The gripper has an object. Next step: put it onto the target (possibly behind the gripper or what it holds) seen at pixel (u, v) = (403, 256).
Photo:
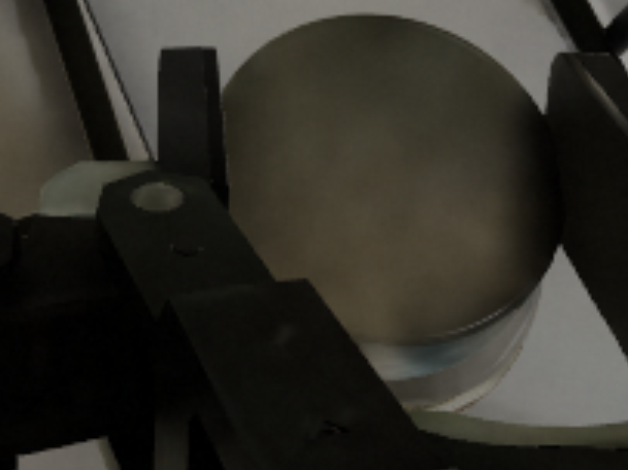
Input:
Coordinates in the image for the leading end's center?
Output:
(366, 210)
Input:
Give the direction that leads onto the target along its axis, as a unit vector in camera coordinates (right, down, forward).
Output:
[0.02, 0.36, 0.93]
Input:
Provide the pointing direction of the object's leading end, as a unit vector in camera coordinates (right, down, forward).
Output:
[-0.05, 0.54, 0.84]
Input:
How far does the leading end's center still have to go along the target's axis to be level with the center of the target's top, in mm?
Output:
Unclear when looking along the axis: probably 0 to 17 mm. A side view would settle it.
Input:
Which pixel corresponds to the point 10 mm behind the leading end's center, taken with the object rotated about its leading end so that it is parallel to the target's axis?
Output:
(375, 194)
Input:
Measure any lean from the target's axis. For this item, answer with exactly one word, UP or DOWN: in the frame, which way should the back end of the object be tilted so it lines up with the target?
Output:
DOWN
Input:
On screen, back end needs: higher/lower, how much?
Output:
Lower, 12°
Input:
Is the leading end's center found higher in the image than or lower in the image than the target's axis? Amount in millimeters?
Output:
4.0 mm higher
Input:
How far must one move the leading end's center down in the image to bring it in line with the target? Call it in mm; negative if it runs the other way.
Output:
4.0
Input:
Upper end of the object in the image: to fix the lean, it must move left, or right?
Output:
left
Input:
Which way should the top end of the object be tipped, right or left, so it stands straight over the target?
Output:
It should be tipped left.
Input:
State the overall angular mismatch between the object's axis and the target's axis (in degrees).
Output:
12
